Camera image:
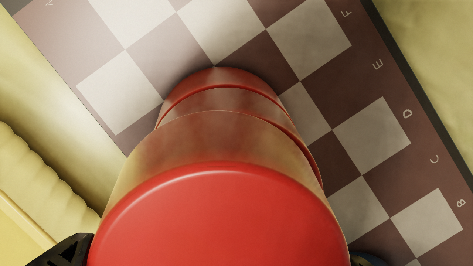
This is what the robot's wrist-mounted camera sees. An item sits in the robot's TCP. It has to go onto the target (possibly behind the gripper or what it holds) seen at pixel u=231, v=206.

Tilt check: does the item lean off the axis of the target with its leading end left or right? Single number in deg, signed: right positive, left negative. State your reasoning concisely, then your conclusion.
Leading end at (217, 204)
20 mm back along its center line: (218, 244)
If it were straight, that would be at (219, 242)
The difference has a component of 0.9 px left
At about 4.31 px/mm, that's 0.9 / 4.31 = 0.2 mm
Its back end leans asin(0.2 / 20) = 1° that way, so its leading end points right
Answer: 1
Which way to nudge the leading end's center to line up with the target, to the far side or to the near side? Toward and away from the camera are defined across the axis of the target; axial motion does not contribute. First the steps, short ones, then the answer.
Leading end at (217, 204), target at (231, 206)
Gap along the axis ≈ 8.3 mm
Pushed straight on, it lands at (216, 192)
Its miss has a component of 15.6 px to the near side
Scale that way ≈ 3.2 px/mm
Offset = 15.6 / 3.2 = 4.9 mm
Answer: Far side
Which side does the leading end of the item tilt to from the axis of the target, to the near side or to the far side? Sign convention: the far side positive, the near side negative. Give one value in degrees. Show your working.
Leading end at (217, 204)
20 mm back along its center line: (218, 244)
If it were straight, that would be at (219, 242)
The difference has a component of 1.9 px to the far side
At about 3.82 px/mm, that's 1.9 / 3.82 = 0.5 mm
Its back end leans asin(0.5 / 20) = 1° that way, so its leading end points to the near side
Answer: -1
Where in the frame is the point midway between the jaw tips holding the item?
(219, 237)
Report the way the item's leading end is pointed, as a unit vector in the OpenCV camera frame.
[-0.05, -0.33, 0.94]
